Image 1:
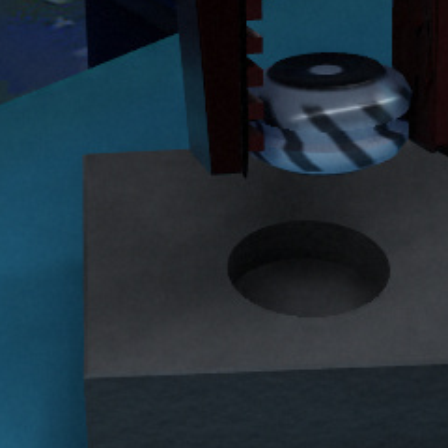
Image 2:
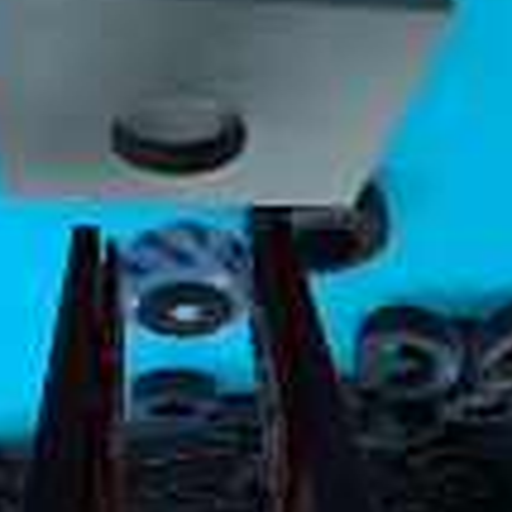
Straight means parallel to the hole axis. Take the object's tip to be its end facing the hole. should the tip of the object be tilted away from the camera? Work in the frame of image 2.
no
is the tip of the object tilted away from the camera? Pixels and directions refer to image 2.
yes
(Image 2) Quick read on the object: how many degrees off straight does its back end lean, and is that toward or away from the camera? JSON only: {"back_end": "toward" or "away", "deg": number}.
{"back_end": "toward", "deg": 11.8}
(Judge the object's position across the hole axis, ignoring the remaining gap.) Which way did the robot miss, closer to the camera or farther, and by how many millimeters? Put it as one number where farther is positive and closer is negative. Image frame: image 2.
+2.5 mm
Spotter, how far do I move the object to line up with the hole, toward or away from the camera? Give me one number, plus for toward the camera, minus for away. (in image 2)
+2.5 mm
